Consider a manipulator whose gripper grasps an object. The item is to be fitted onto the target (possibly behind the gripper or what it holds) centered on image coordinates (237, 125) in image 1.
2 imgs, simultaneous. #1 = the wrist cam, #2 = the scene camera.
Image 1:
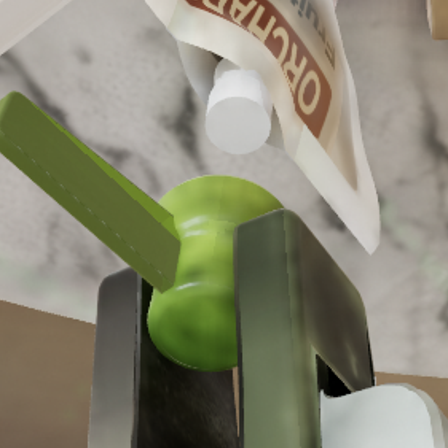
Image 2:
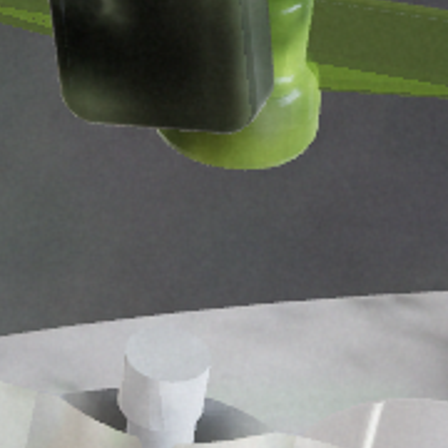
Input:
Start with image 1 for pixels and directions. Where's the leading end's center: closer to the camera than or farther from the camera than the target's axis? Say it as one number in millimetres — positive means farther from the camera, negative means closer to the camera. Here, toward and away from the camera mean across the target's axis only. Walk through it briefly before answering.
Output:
Image 1: leading end at (223, 225), target at (237, 125)
Image 2: leading end at (230, 135), target at (168, 353)
Let g be the gap along the axis, d the offset away from image 1's camera, and s the offset to the right in image 1
s ≈ -0.5 mm
In image 1 it looks 12.5 mm out along the axis: 0.47 g + 0.88 d = 12.5
In image 2 it looks 24.3 mm out along the axis: 0.77 g + 0.48 d - 0.42 s = 24.3
Solving: g = 33.6 mm, d = -3.8 mm
Final answer: -3.8
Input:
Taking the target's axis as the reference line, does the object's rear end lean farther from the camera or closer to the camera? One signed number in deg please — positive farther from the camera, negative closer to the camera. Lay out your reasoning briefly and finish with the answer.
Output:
Leading end at (223, 225)
20 mm back along its center line: (207, 329)
If it were straight, that would be at (213, 322)
The difference has a component of 7.9 px farther from the camera
At about 7.24 px/mm, that's 7.9 / 7.24 = 1.1 mm
Its rear end leans asin(1.1 / 20) = 3° that way, so its leading end points closer to the camera
Final answer: 3
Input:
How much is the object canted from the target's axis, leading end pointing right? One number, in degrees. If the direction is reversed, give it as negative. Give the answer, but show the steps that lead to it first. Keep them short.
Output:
Leading end at (223, 225)
20 mm back along its center line: (207, 329)
If it were straight, that would be at (213, 322)
The difference has a component of 4.8 px left
At about 9.07 px/mm, that's 4.8 / 9.07 = 0.5 mm
Its rear end leans asin(0.5 / 20) = 1° that way, so its leading end points right
Final answer: 1
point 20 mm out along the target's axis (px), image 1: (230, 194)
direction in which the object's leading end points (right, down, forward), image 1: [0.02, -0.54, 0.84]
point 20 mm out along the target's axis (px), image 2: (190, 216)
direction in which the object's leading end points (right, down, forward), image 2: [-0.09, 0.81, 0.57]
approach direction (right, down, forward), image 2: [-0.09, 0.78, 0.62]
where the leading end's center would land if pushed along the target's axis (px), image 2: (191, 372)
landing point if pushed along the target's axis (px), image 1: (236, 102)
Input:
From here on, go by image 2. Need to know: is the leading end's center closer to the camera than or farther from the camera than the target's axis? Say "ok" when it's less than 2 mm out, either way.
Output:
closer
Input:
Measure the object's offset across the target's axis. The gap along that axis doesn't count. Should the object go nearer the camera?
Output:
No
